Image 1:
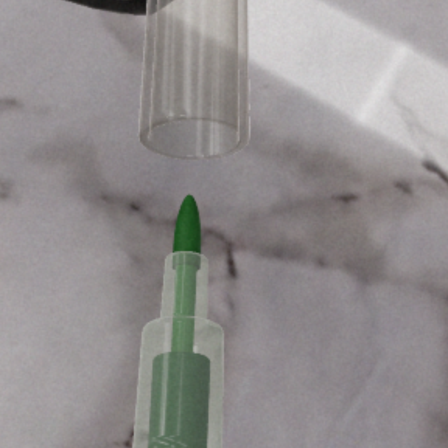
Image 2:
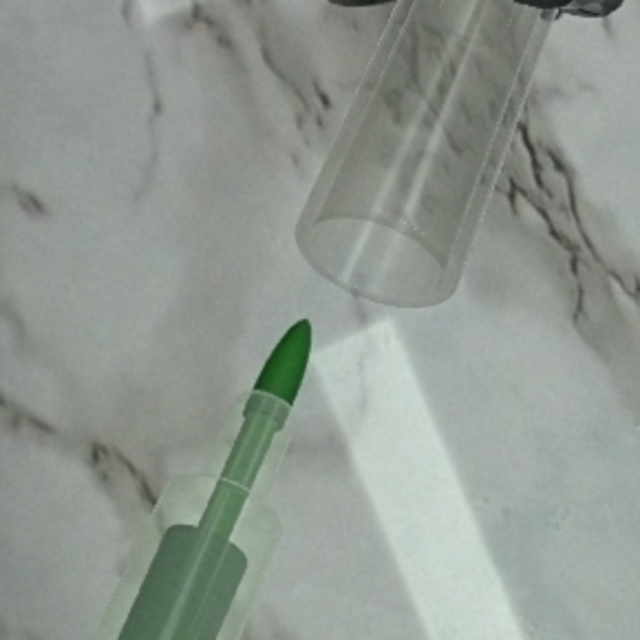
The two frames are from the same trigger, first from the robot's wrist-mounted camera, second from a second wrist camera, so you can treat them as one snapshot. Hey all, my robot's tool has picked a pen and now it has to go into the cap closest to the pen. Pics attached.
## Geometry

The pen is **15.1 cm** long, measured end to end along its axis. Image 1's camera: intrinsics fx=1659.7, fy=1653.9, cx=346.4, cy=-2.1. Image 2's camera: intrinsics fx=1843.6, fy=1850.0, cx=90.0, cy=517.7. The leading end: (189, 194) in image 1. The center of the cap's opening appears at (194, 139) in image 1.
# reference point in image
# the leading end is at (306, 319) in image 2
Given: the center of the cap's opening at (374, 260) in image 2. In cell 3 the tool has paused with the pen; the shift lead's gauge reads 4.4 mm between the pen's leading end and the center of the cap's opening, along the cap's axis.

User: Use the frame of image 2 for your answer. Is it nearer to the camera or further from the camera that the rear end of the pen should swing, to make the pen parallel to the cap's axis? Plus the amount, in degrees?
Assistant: further, 1 degree
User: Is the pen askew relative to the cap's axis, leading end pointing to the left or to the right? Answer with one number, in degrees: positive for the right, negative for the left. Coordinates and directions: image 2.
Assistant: 1
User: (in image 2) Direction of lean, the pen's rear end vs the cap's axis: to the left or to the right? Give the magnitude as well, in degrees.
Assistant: left, 1 degree
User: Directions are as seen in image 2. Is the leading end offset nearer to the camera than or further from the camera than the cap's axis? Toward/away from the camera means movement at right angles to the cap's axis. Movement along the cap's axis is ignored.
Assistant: further
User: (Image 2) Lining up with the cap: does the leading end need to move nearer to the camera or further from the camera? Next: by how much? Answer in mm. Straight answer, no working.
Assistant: nearer, 2.0 mm
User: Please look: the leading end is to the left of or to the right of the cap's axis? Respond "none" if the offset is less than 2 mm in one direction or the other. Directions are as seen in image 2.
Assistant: left
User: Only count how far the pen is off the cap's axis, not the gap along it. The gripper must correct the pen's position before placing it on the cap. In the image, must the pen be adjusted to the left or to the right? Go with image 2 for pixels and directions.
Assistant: To the right
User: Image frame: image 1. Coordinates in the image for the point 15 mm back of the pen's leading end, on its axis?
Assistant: (182, 349)
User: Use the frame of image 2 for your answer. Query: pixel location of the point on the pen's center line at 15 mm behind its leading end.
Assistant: (213, 531)
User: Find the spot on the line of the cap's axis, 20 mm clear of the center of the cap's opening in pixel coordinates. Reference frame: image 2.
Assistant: (256, 549)
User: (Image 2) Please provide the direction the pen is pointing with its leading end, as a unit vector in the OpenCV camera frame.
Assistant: [0.40, -0.86, 0.32]
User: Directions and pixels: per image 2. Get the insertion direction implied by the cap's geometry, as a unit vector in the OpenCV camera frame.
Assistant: [0.39, -0.87, 0.30]
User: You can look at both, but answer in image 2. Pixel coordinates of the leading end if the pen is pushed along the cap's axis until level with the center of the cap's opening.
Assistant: (331, 260)
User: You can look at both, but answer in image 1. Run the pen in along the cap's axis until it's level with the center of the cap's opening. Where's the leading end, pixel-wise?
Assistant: (190, 152)
